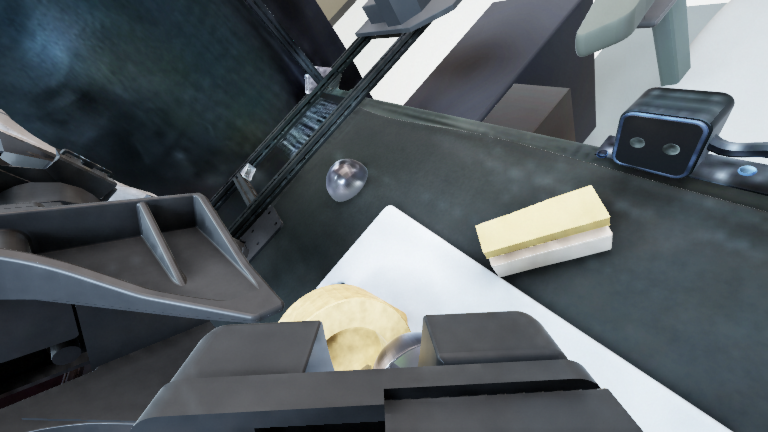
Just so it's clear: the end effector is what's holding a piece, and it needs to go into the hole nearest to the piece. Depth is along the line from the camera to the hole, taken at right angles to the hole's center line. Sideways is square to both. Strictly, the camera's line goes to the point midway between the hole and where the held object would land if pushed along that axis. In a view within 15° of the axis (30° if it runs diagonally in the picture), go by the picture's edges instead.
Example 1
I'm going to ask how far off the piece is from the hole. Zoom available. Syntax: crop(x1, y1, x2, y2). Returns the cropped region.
crop(270, 162, 540, 432)
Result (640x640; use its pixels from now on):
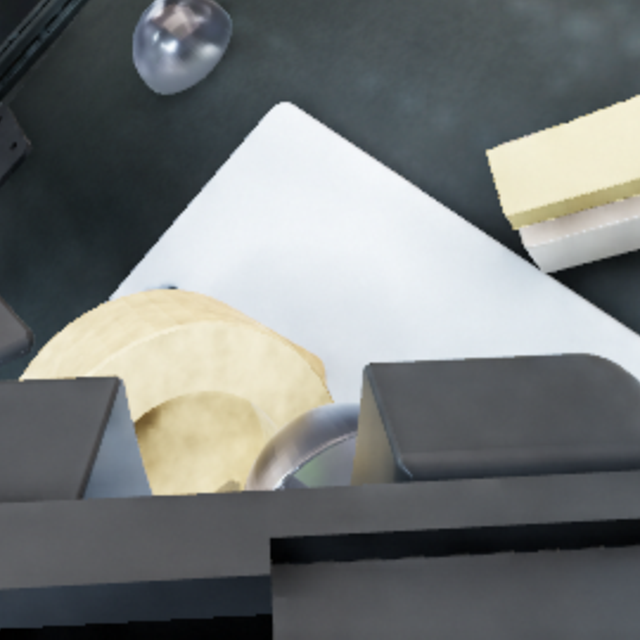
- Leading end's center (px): [312, 447]
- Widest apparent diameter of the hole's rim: 236 px
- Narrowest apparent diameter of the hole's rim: 187 px
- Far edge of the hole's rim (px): [256, 565]
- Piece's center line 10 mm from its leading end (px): [329, 477]
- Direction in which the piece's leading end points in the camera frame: [-0.33, -0.26, 0.91]
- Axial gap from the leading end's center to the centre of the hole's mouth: 11.8 mm
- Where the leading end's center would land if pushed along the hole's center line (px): [289, 427]
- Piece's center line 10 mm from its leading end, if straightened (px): [334, 466]
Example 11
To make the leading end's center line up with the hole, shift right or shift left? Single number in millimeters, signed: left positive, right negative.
+28.0
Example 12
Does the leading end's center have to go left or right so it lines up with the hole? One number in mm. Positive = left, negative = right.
+28.0
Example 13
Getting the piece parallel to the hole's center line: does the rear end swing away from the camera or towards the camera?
Towards
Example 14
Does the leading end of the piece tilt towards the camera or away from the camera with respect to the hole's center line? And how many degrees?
Towards, 8°
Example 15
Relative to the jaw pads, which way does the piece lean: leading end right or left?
Left
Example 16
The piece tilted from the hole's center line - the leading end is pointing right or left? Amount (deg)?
Right, 14°
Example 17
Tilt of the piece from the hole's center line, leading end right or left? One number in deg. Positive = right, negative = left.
+14
